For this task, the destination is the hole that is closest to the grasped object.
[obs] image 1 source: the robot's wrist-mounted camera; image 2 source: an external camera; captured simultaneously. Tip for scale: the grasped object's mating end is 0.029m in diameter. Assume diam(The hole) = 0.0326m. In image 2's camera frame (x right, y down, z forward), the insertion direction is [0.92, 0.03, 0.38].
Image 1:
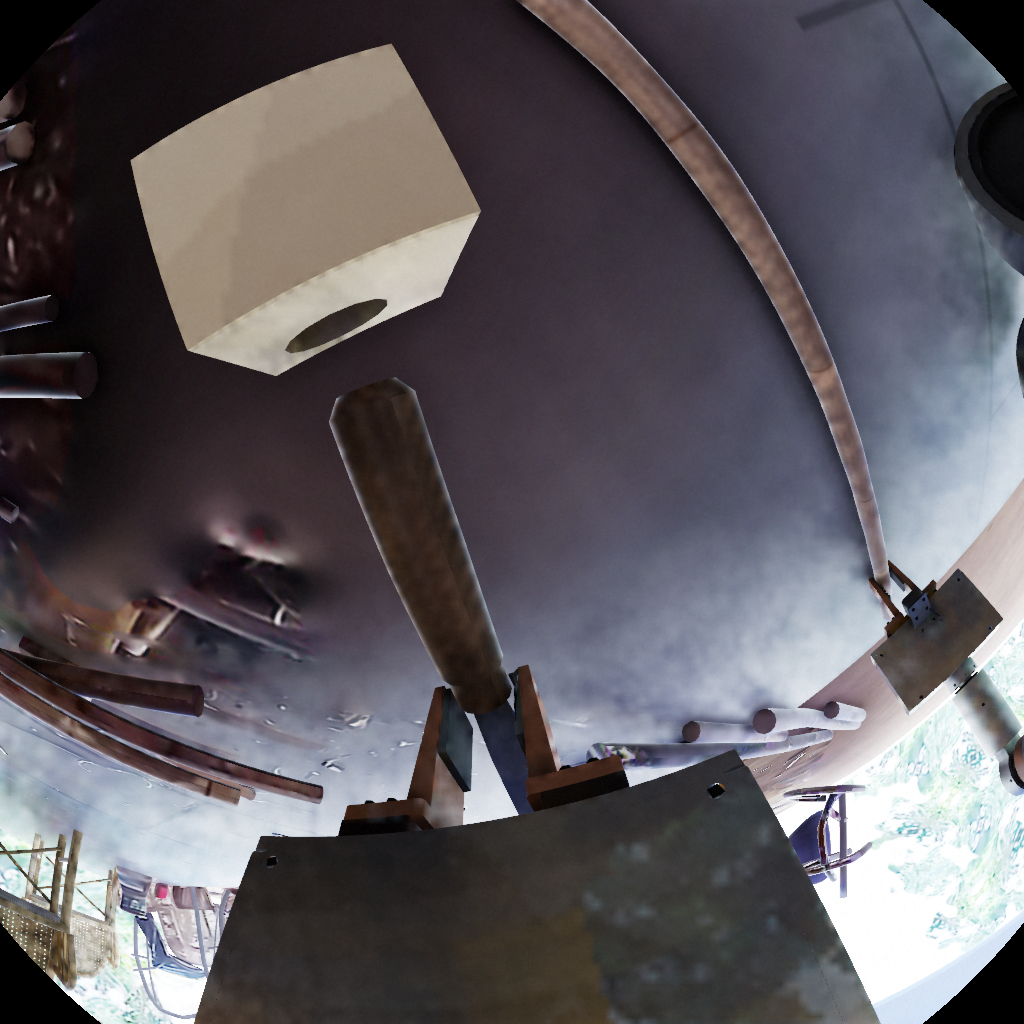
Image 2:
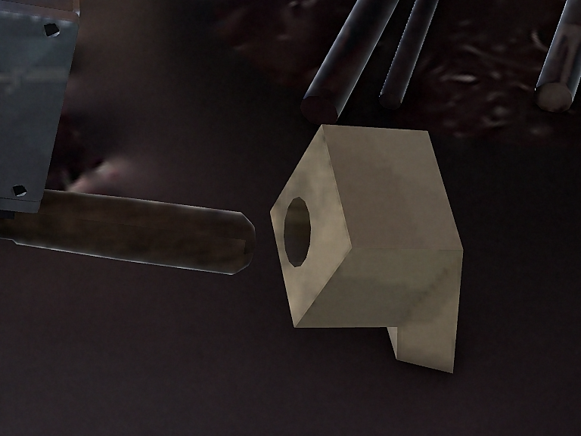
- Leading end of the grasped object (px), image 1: (366, 388)
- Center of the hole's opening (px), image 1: (336, 326)
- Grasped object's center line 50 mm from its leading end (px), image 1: (418, 534)
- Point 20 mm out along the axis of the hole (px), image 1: (364, 387)
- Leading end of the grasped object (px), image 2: (248, 245)
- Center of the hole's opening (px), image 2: (296, 232)
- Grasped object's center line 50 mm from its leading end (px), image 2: (142, 231)
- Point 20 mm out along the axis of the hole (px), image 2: (256, 231)
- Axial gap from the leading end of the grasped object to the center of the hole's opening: 19 mm
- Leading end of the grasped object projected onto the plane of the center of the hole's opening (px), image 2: (287, 246)
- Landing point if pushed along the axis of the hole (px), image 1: (341, 333)
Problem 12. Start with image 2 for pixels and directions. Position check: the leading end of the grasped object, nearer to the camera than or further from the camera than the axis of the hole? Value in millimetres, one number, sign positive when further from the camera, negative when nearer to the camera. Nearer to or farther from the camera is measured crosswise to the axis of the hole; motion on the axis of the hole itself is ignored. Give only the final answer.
11
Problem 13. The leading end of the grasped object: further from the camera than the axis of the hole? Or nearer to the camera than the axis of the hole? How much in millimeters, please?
Further, 11 mm
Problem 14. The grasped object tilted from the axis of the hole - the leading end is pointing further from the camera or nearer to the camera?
Nearer
